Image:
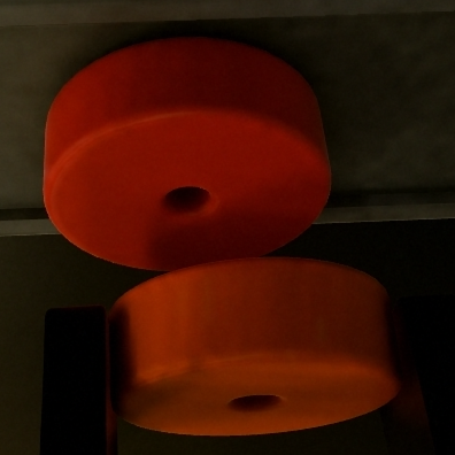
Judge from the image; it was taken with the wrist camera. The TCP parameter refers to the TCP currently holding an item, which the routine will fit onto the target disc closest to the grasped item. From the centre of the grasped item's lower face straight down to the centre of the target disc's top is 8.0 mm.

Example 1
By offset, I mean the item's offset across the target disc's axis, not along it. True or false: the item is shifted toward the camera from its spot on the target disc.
False
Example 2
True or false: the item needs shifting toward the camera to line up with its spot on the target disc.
True
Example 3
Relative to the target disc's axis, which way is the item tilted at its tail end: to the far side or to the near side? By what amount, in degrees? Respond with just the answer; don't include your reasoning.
Far side, 7.8°
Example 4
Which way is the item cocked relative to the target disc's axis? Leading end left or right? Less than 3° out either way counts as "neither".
neither
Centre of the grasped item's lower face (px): (247, 308)
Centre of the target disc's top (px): (188, 204)
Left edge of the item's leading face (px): (108, 318)
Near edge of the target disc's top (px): (177, 114)
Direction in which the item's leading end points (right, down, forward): [-0.05, -0.86, 0.50]
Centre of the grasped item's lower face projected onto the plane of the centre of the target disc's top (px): (241, 251)
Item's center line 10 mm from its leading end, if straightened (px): (254, 386)
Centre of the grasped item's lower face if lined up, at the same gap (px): (191, 264)
